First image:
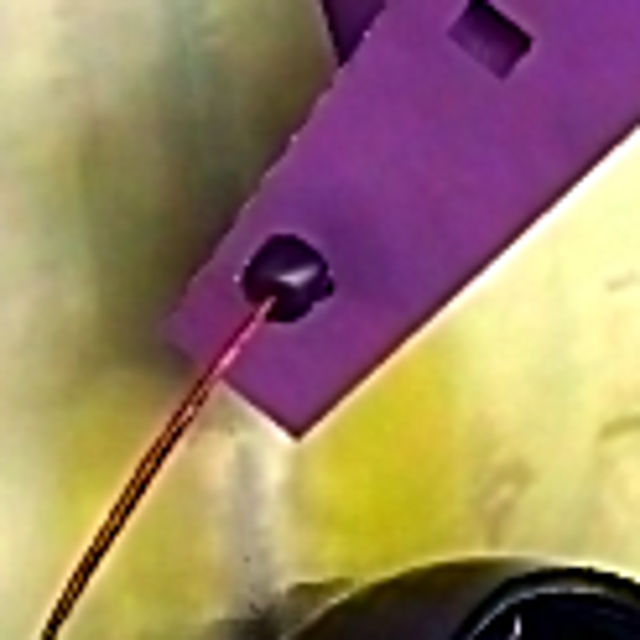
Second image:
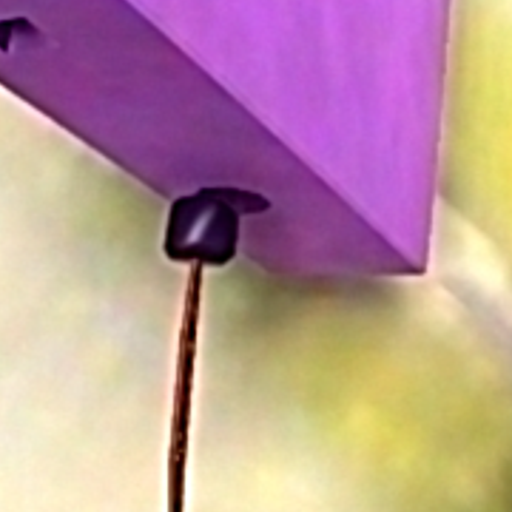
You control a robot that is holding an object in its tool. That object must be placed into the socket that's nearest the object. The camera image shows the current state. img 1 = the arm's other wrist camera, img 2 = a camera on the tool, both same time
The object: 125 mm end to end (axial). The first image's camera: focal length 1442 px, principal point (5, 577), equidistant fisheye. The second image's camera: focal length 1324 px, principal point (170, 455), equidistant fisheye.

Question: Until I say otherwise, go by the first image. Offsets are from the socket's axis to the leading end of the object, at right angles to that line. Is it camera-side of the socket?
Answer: Yes.
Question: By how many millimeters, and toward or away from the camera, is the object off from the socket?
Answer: 4.3 mm toward the camera.
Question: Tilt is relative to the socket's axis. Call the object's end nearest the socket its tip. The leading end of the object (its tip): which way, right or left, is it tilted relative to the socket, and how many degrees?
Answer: Left, 3°
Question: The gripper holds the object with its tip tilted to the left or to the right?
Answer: The tip is tilted to the left.
